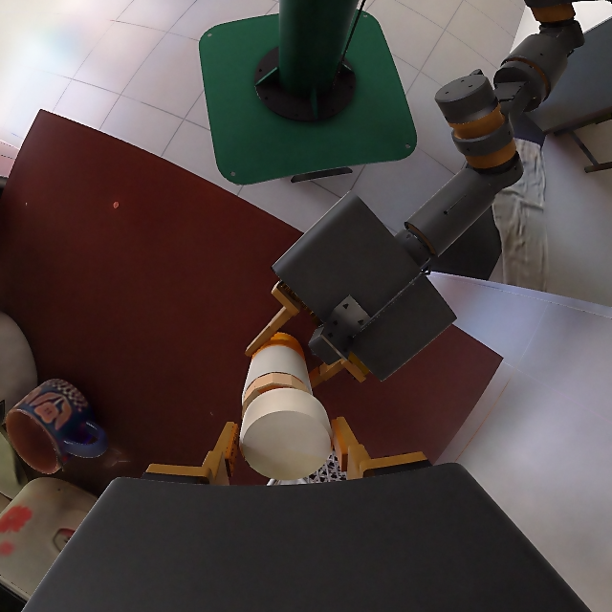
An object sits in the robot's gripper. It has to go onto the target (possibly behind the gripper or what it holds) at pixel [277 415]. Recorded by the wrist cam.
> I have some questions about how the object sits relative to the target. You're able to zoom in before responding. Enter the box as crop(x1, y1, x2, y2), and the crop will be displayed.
crop(230, 330, 380, 480)
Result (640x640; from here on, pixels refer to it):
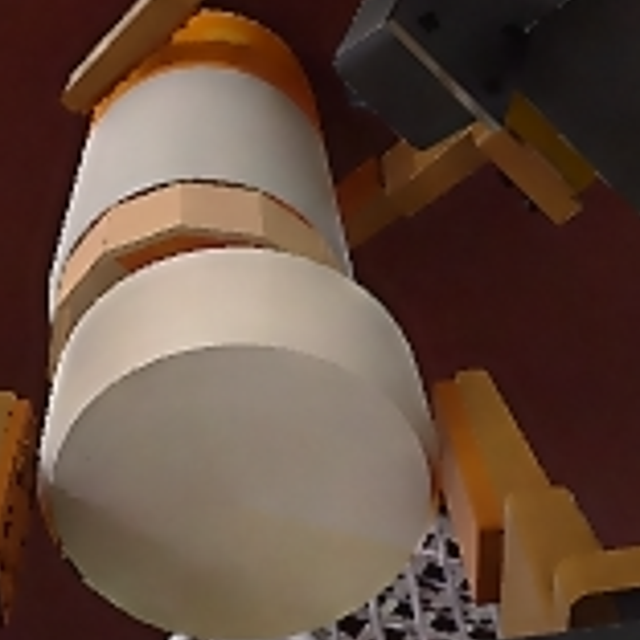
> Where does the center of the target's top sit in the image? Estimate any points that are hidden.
(201, 364)
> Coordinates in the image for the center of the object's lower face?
(237, 409)
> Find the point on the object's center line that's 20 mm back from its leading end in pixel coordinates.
(240, 490)
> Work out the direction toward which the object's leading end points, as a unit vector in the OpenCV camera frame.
[-0.07, -0.18, 0.98]
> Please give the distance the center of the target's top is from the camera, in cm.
21.2 cm
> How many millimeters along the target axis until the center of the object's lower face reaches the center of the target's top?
19.4 mm
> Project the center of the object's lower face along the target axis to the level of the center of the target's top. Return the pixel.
(235, 344)
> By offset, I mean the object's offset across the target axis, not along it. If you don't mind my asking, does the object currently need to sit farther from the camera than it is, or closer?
farther
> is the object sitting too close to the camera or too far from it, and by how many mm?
too close to the camera, 3.5 mm
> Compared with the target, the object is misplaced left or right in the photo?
Right
